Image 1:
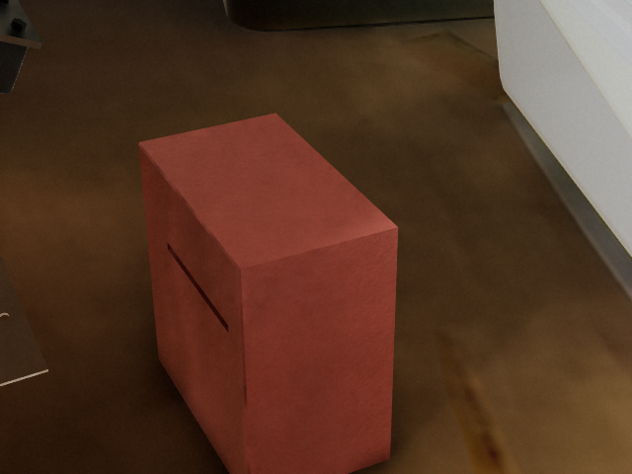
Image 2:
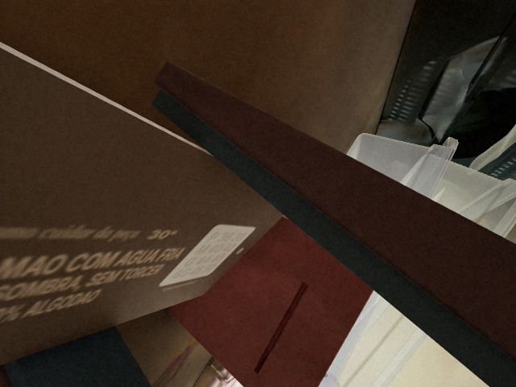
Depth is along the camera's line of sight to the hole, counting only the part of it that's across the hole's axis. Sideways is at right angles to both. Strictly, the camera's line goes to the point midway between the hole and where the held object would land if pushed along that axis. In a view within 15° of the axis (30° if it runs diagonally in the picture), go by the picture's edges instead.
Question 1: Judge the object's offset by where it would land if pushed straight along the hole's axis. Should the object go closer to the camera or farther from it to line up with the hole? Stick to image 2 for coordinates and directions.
Farther
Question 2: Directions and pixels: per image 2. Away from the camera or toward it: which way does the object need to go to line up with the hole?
away
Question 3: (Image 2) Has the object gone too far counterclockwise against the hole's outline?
No
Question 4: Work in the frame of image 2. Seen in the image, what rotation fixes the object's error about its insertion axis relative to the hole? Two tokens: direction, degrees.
anticlockwise 17
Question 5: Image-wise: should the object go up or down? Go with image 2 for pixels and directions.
Down
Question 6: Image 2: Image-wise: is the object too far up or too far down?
Too far up
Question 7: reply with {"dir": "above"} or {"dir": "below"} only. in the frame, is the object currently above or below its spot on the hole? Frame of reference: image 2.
{"dir": "above"}
